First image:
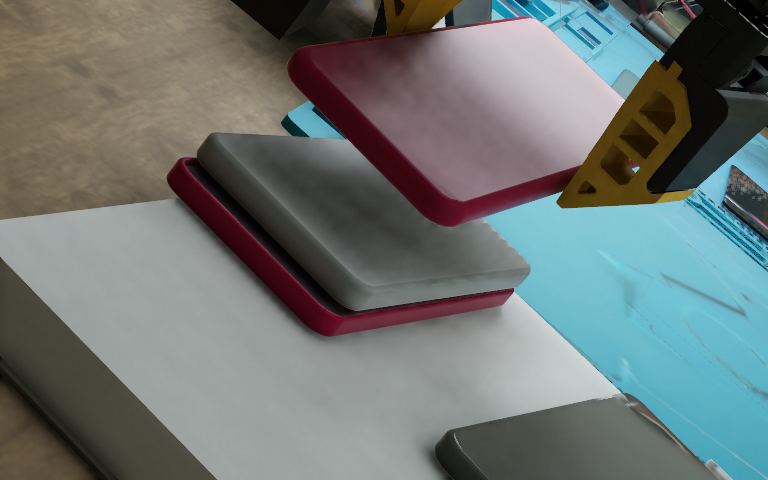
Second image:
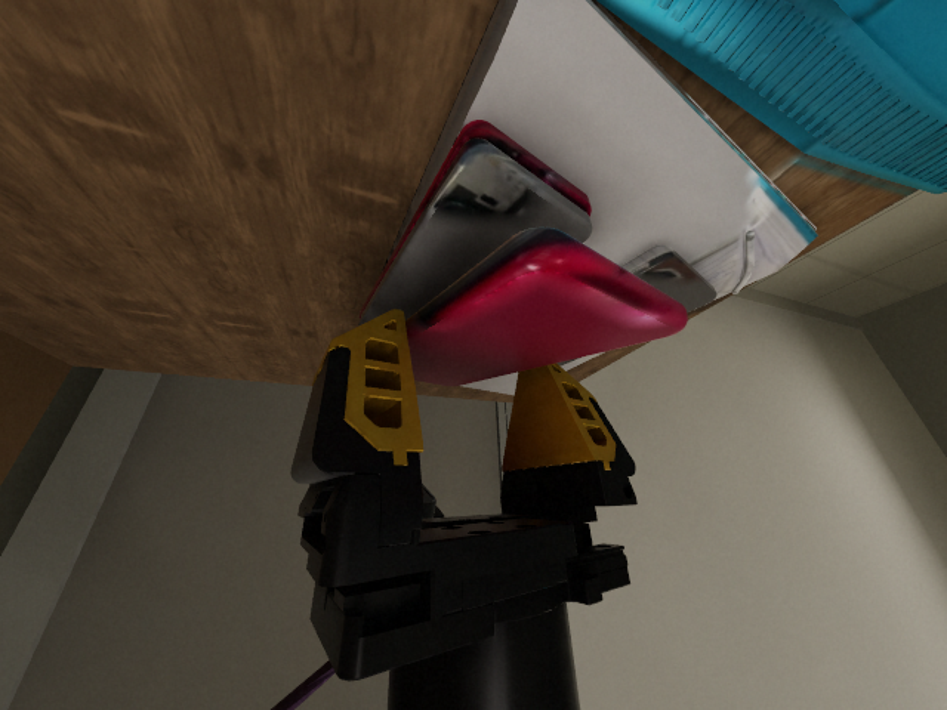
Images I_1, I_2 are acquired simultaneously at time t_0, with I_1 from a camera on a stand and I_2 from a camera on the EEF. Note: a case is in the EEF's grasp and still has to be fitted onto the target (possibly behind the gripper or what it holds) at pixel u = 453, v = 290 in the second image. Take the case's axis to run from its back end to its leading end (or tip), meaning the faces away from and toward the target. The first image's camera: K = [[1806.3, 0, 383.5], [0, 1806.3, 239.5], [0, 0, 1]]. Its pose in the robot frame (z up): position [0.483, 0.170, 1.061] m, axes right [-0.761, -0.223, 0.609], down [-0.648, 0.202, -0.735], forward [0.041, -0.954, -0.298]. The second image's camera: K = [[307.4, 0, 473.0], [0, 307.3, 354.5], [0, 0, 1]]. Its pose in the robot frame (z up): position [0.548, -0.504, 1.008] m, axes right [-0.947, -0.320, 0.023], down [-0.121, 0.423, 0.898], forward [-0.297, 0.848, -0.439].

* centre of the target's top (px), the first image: (388, 205)
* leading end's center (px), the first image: (484, 120)
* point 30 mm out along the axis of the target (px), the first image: (447, 133)
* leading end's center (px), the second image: (472, 339)
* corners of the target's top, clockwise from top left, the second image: (472, 144), (600, 232), (445, 353), (357, 329)
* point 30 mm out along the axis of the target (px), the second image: (453, 338)
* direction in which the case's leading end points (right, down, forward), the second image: [0.07, -0.96, 0.28]
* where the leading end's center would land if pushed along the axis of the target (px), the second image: (471, 276)
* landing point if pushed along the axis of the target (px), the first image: (411, 208)
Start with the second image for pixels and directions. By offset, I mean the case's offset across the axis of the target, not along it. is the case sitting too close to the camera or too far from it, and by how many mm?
too close to the camera, 12.2 mm
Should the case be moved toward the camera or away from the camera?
away from the camera
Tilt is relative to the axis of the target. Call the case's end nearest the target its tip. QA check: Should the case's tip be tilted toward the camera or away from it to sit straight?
The tip should be tilted 9.8° away from the camera.
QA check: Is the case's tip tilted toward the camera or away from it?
The tip is tilted 9.8° toward the camera.
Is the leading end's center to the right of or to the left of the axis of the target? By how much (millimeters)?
9.5 mm right
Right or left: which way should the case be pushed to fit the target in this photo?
It should be pushed to the left.
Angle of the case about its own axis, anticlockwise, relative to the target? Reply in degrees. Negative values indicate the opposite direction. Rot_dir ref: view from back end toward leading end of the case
+0.1
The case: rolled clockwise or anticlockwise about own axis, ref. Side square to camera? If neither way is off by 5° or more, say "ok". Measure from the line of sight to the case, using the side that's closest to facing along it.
clockwise
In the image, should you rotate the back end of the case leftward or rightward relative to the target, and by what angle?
Rightward, 4.9°
